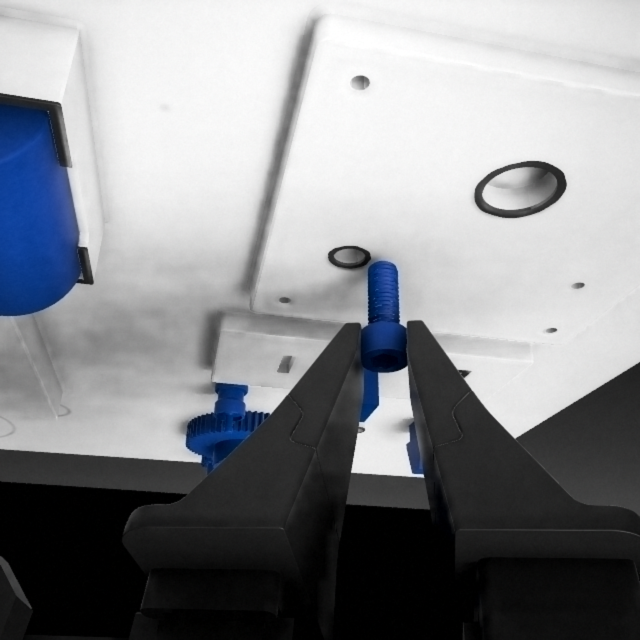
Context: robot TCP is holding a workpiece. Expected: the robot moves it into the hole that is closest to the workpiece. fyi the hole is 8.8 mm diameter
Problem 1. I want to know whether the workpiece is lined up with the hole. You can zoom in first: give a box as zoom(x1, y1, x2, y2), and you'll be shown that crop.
zoom(310, 180, 500, 370)
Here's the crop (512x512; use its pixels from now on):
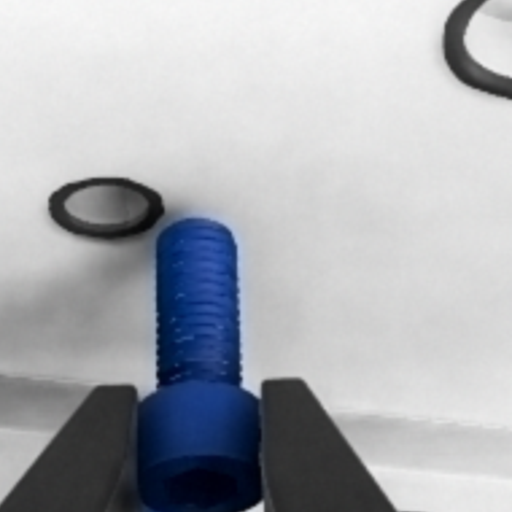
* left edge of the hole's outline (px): (63, 209)
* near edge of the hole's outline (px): (104, 184)
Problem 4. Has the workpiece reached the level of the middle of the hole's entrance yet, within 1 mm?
no
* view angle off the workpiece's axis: 53°
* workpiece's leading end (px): (196, 242)
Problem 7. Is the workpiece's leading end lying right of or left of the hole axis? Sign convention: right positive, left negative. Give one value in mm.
+9.0
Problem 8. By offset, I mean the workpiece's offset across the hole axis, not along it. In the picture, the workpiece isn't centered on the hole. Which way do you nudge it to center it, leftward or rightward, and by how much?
Leftward, 9.0 mm
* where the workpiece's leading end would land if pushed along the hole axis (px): (194, 202)
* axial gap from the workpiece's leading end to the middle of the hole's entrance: 4.8 mm
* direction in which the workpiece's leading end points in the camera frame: [0.03, -0.84, 0.54]
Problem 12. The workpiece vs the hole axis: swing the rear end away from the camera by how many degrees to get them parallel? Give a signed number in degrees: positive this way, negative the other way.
+6
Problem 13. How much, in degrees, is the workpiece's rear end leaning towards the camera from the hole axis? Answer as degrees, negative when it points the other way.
+6
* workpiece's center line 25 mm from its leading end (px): (201, 458)
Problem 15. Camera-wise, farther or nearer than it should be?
Nearer
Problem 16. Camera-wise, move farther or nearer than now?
Farther
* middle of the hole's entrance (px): (106, 208)
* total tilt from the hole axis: 6°
